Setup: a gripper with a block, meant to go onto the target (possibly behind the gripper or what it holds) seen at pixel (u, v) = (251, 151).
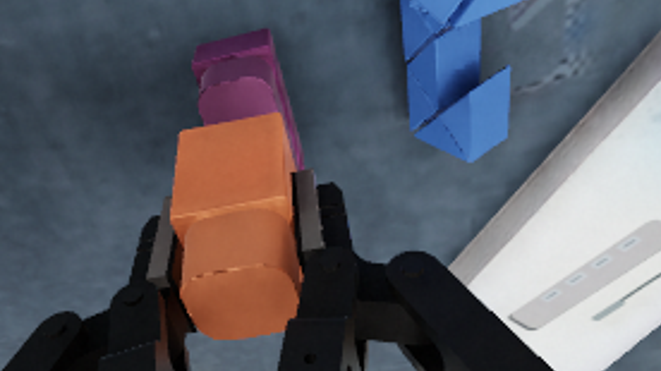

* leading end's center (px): (255,196)
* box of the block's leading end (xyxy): [178, 109, 317, 265]
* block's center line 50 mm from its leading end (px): (258,321)
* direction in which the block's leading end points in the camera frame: [-0.06, -0.69, 0.72]
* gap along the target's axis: 38.0 mm
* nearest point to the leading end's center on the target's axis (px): (249,210)
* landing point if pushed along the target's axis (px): (256,138)
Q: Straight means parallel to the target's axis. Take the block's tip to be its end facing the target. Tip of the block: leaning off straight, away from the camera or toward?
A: Toward
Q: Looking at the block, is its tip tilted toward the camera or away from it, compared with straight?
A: toward
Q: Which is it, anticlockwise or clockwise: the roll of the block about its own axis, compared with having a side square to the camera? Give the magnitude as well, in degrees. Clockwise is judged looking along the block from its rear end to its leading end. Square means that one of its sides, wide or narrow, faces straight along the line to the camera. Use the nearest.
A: anticlockwise, 13°
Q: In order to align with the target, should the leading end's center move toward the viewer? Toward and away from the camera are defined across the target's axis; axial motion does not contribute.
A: no
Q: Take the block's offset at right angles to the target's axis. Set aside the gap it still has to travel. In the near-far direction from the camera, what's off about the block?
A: It's too near the camera.
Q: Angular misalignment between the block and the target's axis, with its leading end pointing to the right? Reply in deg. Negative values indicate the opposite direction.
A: -2
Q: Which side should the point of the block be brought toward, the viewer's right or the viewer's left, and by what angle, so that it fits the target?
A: The viewer's right, 2°
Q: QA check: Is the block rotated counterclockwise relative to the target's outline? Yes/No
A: No
